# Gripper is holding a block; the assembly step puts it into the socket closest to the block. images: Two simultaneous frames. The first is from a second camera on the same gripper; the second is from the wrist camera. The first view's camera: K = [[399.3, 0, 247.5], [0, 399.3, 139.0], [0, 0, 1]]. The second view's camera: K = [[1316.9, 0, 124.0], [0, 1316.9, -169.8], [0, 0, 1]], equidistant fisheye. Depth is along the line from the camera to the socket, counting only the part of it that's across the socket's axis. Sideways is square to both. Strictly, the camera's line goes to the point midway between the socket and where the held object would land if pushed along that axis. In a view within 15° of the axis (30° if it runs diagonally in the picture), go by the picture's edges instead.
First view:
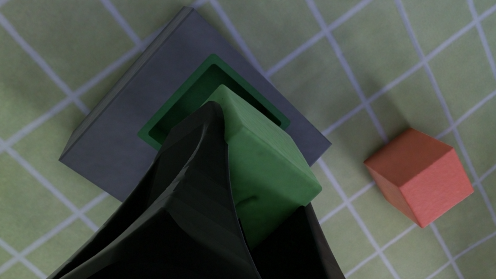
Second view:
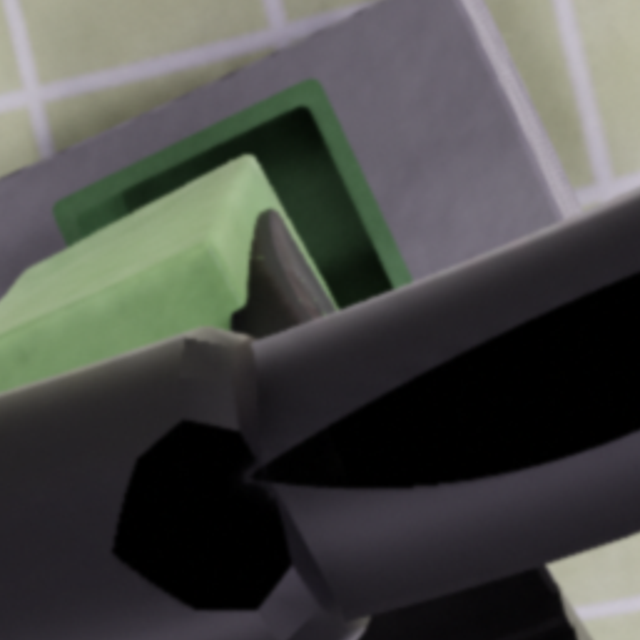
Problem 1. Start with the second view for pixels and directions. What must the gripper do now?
Swing the block's tail end 6° left and 3° toward the top of the picture, pivoting on its leading end. Roll it 2° clockwise, as seen from its tail end. Then slide it straight in.
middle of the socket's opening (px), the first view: (217, 128)
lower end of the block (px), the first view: (226, 145)
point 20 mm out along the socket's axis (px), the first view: (226, 144)
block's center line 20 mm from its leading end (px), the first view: (238, 173)
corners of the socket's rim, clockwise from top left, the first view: (214, 59), (282, 123), (220, 189), (147, 133)
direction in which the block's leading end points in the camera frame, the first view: [-0.22, -0.43, 0.87]
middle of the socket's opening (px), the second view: (240, 281)
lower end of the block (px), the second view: (195, 324)
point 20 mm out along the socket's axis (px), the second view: (202, 319)
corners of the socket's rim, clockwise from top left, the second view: (66, 209), (306, 102), (422, 351), (176, 443)
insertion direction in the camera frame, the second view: [0.33, 0.07, 0.94]
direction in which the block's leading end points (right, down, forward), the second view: [0.23, 0.02, 0.97]
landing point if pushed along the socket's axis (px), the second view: (237, 282)
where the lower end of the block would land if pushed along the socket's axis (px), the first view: (216, 127)
